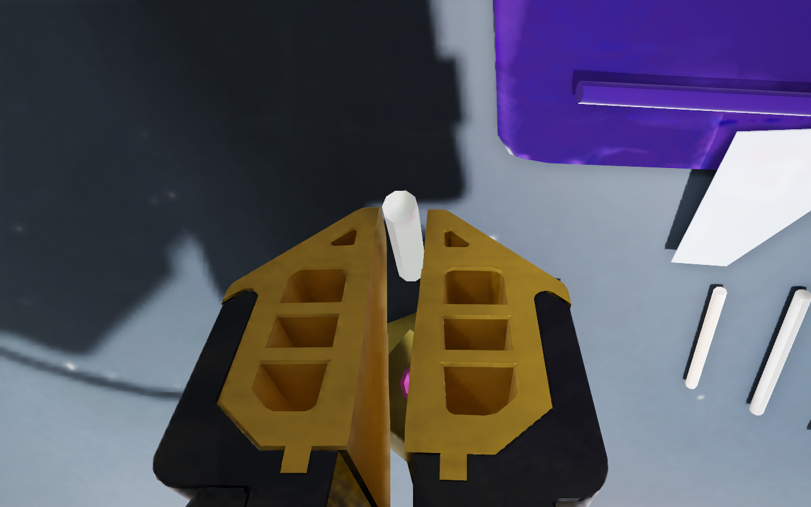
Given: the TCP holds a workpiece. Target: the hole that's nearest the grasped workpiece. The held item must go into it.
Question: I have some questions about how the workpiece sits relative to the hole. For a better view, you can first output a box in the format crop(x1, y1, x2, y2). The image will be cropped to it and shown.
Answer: crop(240, 130, 580, 470)
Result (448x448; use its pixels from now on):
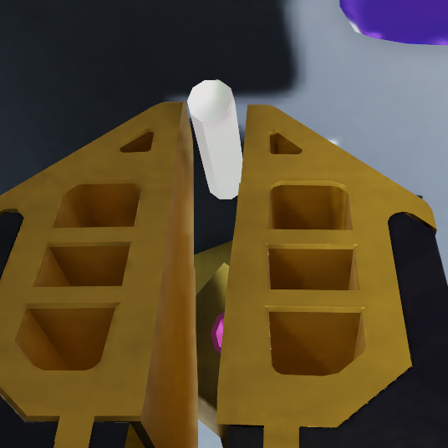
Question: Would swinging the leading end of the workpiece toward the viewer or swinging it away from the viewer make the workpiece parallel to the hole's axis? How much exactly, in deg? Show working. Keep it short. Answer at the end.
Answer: Leading end at [226, 182]
30 mm back along its center line: [212, 111]
If it were straight, that would be at [209, 91]
The difference has a component of 19.4 px toward the viewer
At about 5.66 px/mm, that's 19.4 / 5.66 = 3.4 mm
Its back end leans asin(3.4 / 30) = 7° that way, so its leading end points away from the viewer
Answer: toward, 7°
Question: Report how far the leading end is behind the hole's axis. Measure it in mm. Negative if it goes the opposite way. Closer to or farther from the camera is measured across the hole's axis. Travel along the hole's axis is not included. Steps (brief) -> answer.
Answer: Leading end at [226, 182], hole at [238, 333]
Gap along the axis ≈ 30.5 mm
Pushed straight in, it lands at [238, 248]
Its miss has a component of 82.7 px away from the viewer
Scale that way ≈ 4.64 px/mm
Offset = 82.7 / 4.64 = 17.8 mm
Answer: 17.8
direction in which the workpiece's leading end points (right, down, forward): [0.08, 0.37, 0.93]
